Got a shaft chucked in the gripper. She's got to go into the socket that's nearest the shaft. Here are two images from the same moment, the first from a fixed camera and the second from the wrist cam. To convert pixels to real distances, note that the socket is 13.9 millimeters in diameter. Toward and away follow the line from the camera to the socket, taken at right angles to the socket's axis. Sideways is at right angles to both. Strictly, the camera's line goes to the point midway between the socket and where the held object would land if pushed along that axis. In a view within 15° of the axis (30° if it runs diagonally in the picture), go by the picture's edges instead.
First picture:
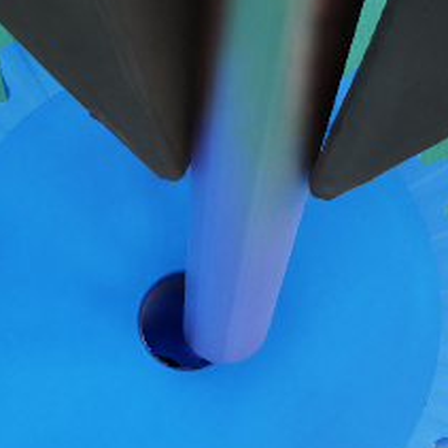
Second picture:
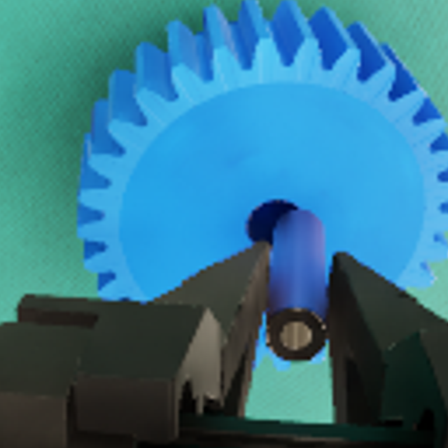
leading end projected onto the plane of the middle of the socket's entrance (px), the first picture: (221, 333)
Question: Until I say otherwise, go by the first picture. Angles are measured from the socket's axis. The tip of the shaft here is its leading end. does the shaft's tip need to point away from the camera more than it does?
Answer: yes
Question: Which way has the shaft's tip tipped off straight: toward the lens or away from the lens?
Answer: Toward the lens, by 9°.
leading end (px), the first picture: (225, 326)
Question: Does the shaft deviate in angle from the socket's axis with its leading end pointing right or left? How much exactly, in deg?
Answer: 12° right
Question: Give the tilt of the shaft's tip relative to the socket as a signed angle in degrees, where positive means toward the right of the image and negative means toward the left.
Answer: +12°
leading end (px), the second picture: (299, 231)
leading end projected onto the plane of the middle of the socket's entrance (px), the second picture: (297, 225)
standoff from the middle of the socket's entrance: 3.0 mm
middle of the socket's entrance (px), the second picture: (275, 225)
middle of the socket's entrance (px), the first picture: (187, 320)
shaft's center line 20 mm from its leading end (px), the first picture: (241, 231)
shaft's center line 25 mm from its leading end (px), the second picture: (298, 273)
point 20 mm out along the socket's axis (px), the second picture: (288, 272)
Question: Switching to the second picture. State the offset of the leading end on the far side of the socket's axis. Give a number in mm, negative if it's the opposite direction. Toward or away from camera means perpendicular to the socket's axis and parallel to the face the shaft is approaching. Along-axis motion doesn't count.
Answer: +1.6
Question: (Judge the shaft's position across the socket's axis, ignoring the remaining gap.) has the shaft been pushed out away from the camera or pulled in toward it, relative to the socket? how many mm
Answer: pushed out away from the camera, 1.6 mm
